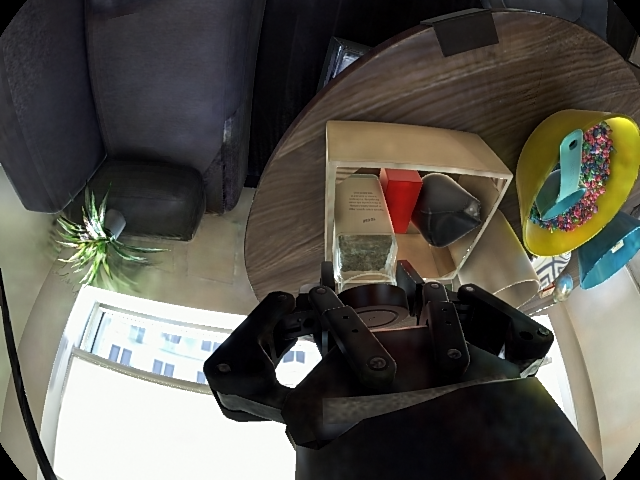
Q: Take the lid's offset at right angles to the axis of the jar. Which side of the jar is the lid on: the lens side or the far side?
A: the lens side
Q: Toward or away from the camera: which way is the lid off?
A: Toward the camera
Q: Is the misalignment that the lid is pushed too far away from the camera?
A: No
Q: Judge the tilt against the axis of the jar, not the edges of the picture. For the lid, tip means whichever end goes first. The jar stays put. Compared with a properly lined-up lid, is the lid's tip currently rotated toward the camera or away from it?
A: The tip is rotated 4° toward the camera.
